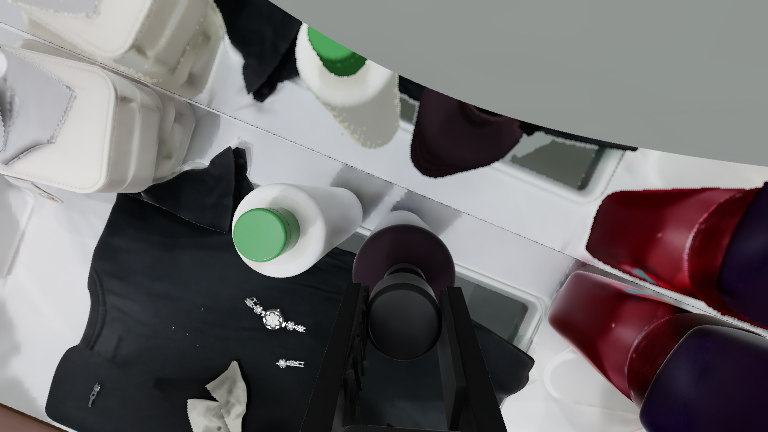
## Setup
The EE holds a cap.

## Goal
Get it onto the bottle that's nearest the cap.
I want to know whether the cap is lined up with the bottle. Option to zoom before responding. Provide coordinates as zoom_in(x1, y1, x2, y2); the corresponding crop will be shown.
zoom_in(330, 230, 470, 370)
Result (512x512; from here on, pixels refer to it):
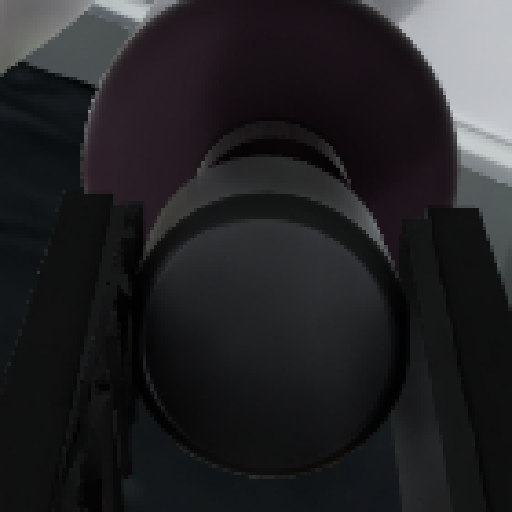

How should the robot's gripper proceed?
Swing the cap's back end 4° away from the camera, pivoting on its leading end. Move the cap 2 mm right and 2 mm towards the camera. Then slide it straight on.

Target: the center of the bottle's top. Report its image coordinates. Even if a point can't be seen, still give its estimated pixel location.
(273, 220)

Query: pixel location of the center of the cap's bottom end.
(265, 277)

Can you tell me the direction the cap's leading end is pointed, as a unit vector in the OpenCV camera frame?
[0.05, -0.02, 1.00]

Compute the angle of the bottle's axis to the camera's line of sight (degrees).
19

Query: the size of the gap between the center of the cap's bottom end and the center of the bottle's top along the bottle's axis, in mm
19

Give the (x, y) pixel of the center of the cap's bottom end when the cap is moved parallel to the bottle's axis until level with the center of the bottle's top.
(263, 230)
